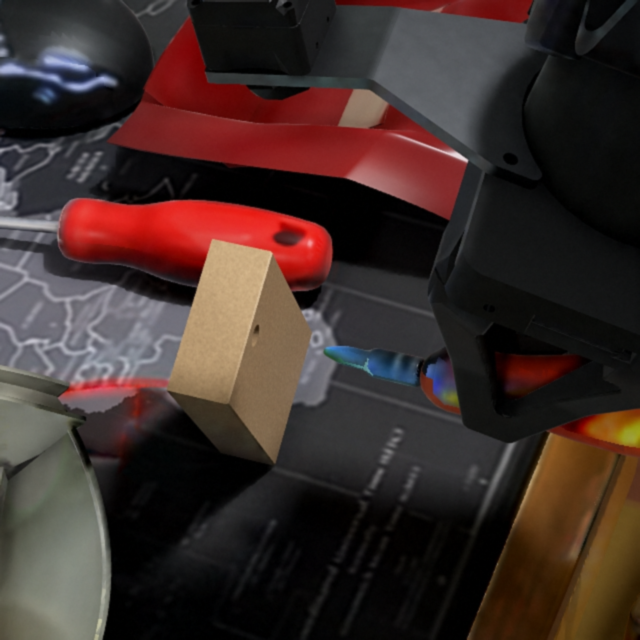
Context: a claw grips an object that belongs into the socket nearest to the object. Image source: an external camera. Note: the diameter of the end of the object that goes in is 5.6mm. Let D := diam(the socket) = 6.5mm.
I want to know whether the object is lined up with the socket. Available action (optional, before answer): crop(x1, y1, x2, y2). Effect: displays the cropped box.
crop(220, 230, 460, 470)
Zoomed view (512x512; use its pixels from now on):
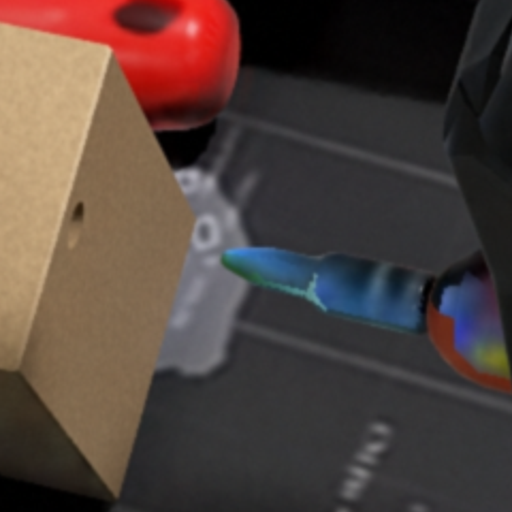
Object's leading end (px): (221, 258)
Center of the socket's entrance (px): (75, 225)
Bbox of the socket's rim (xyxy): [67, 201, 83, 249]
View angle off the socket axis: 76°
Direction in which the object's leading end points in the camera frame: [-0.93, -0.15, 0.33]
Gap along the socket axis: 2.0 cm
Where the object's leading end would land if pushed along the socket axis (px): (75, 225)
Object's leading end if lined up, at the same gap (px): (222, 258)
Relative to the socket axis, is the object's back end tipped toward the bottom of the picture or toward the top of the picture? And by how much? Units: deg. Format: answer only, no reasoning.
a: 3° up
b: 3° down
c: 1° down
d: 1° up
a
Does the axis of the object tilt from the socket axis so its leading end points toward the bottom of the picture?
Yes
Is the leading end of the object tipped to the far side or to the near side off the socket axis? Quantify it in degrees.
7° to the far side
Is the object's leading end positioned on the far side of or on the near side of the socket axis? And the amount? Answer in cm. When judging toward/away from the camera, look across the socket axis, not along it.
0.0 cm
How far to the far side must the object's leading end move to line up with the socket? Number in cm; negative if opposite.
0.0
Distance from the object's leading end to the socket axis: 0.0 cm
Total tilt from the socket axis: 8°
